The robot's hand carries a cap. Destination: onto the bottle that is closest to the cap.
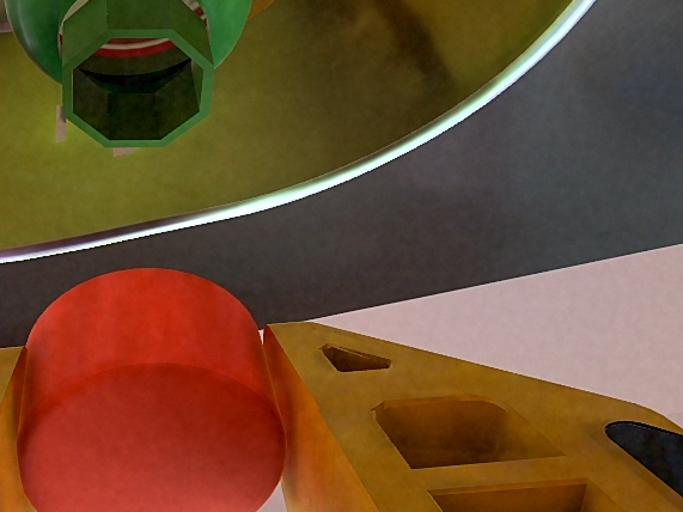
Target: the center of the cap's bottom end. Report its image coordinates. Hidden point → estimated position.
(143, 360)
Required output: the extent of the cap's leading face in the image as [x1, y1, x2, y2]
[24, 265, 261, 443]
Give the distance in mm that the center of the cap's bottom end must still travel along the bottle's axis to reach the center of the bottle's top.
33.8 mm
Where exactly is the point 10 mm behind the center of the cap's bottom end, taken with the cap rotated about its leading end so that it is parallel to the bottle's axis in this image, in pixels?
(150, 443)
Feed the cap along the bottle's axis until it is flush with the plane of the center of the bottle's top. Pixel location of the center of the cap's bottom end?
(127, 158)
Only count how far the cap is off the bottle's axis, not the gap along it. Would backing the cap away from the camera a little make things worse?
Yes
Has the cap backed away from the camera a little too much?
Yes
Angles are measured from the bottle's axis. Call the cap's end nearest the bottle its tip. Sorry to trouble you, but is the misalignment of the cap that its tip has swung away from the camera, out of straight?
Yes
